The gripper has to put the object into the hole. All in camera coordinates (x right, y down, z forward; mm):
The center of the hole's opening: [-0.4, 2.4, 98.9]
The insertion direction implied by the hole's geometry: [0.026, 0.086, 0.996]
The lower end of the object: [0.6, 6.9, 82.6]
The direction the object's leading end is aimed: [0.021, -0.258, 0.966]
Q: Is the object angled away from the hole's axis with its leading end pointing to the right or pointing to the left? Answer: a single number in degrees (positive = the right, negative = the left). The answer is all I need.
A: 0
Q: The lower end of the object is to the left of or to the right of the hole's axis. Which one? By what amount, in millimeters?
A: 1.4 mm right
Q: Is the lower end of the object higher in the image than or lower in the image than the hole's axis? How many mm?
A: 5.9 mm lower
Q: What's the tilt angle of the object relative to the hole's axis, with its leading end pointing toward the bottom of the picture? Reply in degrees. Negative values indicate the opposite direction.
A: -20
